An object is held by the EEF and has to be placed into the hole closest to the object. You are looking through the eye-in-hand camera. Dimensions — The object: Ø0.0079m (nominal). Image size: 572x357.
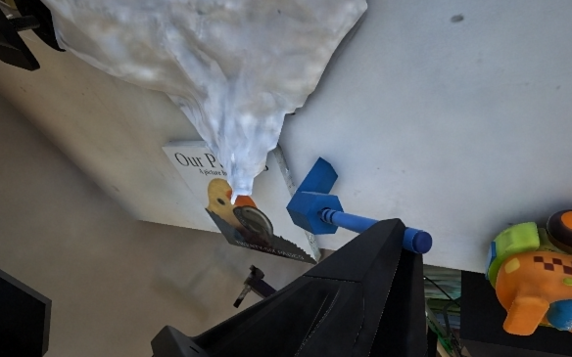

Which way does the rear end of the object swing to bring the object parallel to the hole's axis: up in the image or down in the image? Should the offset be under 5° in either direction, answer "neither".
neither
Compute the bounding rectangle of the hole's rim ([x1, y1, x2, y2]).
[319, 207, 333, 222]
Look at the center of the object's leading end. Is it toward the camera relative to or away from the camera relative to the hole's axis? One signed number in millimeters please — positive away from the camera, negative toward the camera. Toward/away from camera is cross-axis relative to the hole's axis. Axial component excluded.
-5.8
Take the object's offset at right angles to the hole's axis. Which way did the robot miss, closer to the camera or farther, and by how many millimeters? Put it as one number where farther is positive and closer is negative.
-5.8 mm
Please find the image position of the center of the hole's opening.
[326, 214]
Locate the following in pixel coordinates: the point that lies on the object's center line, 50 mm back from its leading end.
[363, 225]
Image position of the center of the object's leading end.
[319, 213]
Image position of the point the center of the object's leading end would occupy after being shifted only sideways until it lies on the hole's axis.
[327, 215]
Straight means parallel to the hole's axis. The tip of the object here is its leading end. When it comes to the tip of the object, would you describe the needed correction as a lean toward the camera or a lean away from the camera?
Toward
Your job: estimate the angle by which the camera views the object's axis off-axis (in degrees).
25°
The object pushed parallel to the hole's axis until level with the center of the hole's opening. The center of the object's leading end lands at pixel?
[318, 213]
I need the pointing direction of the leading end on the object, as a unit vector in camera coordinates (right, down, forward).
[-0.39, -0.04, 0.92]
